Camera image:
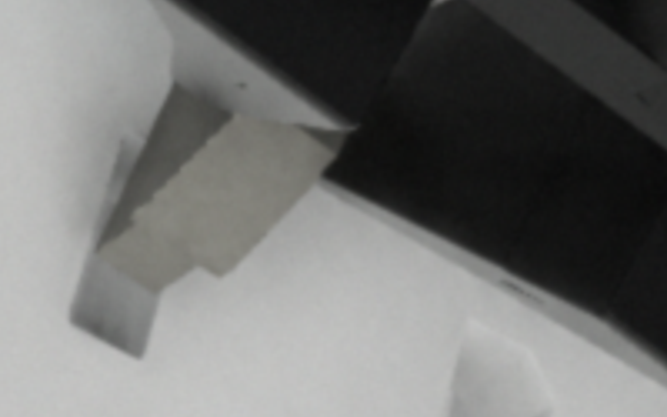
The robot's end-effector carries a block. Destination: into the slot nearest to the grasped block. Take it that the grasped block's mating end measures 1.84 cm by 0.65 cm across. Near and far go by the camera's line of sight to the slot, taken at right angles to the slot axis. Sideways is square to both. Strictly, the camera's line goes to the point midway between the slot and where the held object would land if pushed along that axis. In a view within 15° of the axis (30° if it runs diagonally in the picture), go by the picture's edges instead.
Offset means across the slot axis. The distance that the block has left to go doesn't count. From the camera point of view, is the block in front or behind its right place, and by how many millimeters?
Behind, 2.5 mm
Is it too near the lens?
No
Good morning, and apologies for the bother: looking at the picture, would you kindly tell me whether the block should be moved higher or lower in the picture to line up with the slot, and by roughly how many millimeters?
Lower, by 2.4 mm
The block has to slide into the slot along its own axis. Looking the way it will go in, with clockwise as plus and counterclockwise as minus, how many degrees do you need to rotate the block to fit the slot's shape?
-7°
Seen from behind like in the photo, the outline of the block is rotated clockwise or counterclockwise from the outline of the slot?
clockwise
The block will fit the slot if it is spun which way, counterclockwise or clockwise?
counterclockwise
